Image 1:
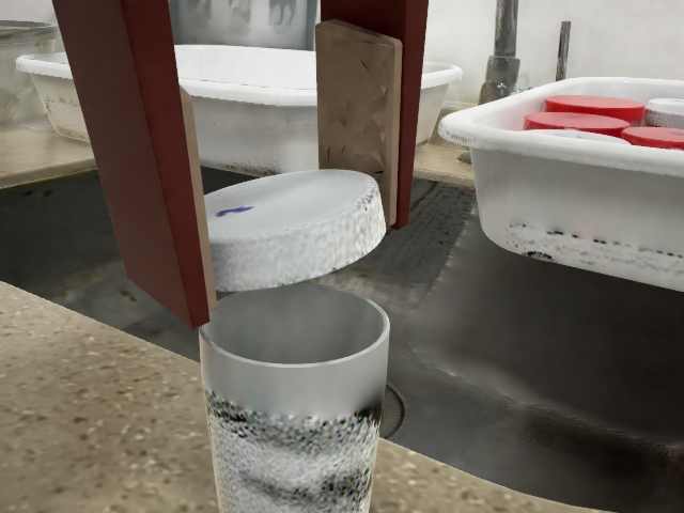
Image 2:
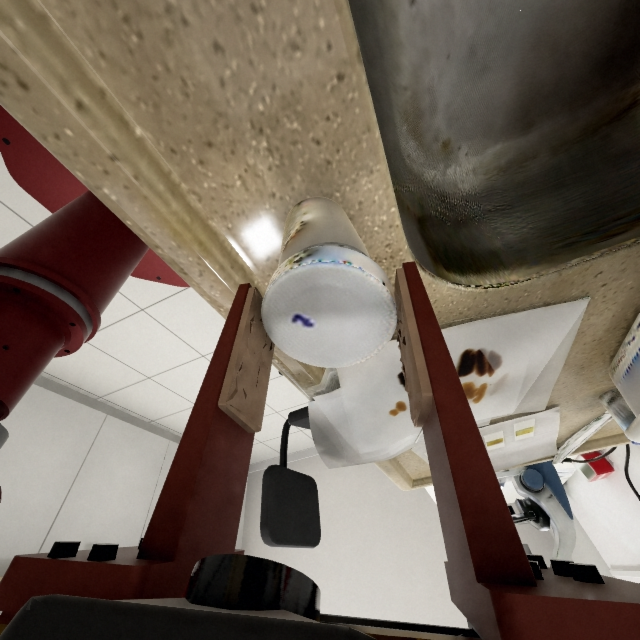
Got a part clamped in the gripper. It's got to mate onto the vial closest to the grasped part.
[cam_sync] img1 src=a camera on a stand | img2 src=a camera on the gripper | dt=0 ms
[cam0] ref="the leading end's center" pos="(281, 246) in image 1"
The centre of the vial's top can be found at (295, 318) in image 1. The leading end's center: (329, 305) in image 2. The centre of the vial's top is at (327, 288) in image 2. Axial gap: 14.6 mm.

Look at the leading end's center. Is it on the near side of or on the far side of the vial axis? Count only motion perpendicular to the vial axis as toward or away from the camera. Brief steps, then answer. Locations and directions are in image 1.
Image 1: leading end at (281, 246), vial at (295, 318)
Image 2: leading end at (329, 305), vial at (327, 288)
Let g be the gap along the axis, d the offset away from image 1's camera, and s the offset to the right in image 1
s ≈ -2.8 mm
In image 1 it looks 14.5 mm out along the axis: 0.9 g + 0.43 d = 14.5
In image 2 it looks 5.8 mm out along the axis: 0.62 g - 0.63 d + 0.47 s = 5.8
Solving: g = 14.6 mm, d = 3.1 mm
Final answer: far side
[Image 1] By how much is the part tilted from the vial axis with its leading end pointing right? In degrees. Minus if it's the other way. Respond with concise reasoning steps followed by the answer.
Leading end at (281, 246)
10 mm back along its center line: (271, 199)
If it were straight, that would be at (281, 198)
The difference has a component of 10.2 px left
At about 5.11 px/mm, that's 10.2 / 5.11 = 2.0 mm
Its tail end leans asin(2.0 / 10) = 12° that way, so its leading end points right
Final answer: 12
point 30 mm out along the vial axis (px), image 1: (295, 175)
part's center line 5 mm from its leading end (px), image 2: (328, 314)
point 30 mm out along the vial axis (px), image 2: (338, 347)
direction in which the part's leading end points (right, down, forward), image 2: [0.08, -0.62, 0.78]
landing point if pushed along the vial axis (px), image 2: (325, 279)
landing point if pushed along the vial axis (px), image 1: (281, 312)
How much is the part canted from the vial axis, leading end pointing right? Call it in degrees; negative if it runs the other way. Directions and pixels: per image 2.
9
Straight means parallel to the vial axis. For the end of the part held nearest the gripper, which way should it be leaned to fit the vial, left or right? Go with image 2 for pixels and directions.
right
